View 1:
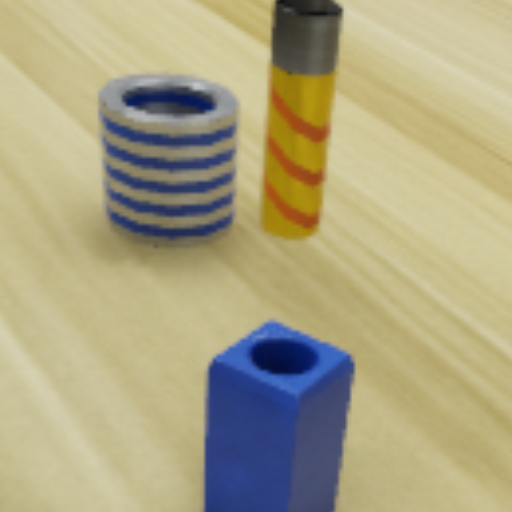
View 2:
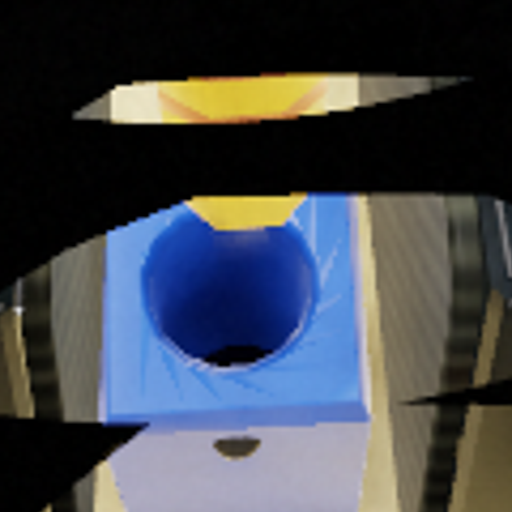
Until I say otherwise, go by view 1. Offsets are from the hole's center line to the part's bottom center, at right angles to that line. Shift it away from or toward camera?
Away
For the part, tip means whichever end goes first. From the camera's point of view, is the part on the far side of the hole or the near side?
The near side
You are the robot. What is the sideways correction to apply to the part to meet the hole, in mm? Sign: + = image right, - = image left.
+1.0 mm
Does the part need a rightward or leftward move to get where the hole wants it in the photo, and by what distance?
Rightward, 1.0 mm
